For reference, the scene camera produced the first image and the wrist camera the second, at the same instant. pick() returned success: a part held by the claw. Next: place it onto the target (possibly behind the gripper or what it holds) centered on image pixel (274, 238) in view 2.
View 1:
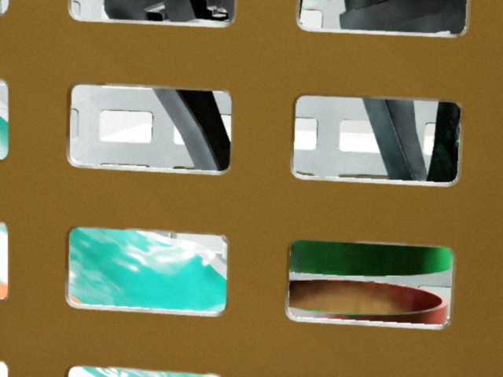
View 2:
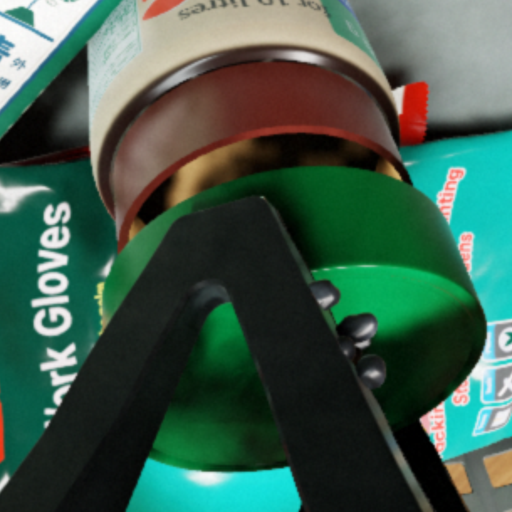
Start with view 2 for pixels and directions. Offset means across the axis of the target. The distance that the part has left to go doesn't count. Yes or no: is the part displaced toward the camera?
No
